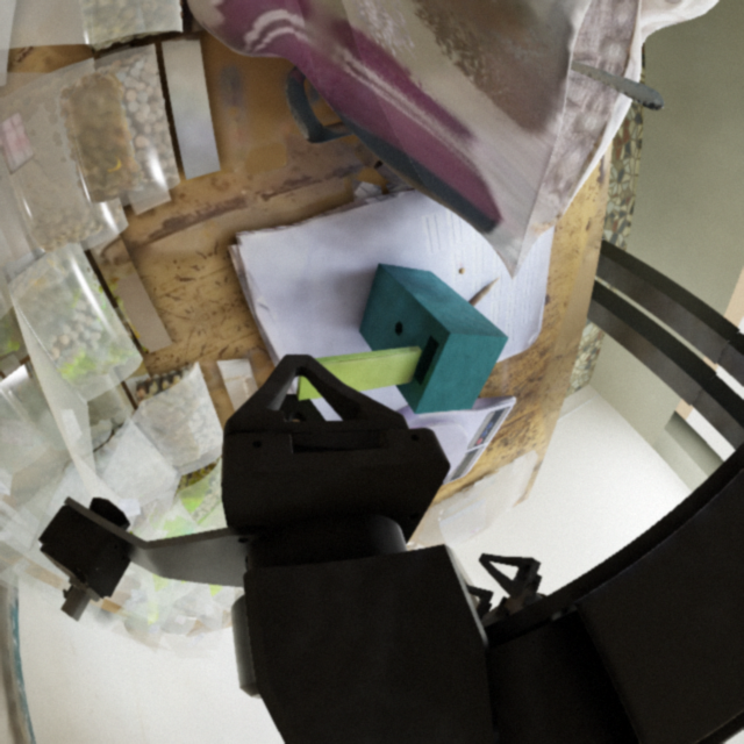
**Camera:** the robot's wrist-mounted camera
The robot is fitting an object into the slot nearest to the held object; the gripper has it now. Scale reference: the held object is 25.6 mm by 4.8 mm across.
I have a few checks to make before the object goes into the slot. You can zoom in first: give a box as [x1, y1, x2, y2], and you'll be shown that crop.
[260, 290, 460, 490]
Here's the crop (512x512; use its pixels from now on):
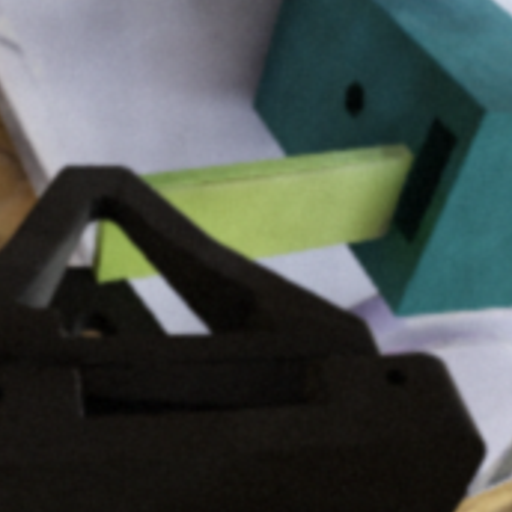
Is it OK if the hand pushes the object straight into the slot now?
No. Swing the object's tail end 7° up in the image, pivoting on its leading end. Shift the object 2 mm up in the image and 9 mm toward the camera. Then guide it straight in.
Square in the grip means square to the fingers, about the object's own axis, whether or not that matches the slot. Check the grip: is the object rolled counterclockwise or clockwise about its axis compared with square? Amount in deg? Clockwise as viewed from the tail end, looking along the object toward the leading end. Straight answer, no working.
clockwise, 1°
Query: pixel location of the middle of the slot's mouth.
x=423, y=181
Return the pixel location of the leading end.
x=393, y=191
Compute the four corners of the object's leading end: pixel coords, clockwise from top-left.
x=403, y=143, x=413, y=154, x=384, y=236, x=375, y=225
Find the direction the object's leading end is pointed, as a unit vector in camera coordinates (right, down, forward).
[0.87, -0.13, 0.48]
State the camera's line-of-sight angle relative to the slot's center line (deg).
54°
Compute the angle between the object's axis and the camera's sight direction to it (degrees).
54°
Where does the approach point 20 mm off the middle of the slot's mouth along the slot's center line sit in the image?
x=352, y=180
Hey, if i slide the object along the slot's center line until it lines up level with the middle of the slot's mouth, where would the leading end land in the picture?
x=401, y=191
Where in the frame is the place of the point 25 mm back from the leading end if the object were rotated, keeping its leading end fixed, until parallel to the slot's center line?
x=305, y=191
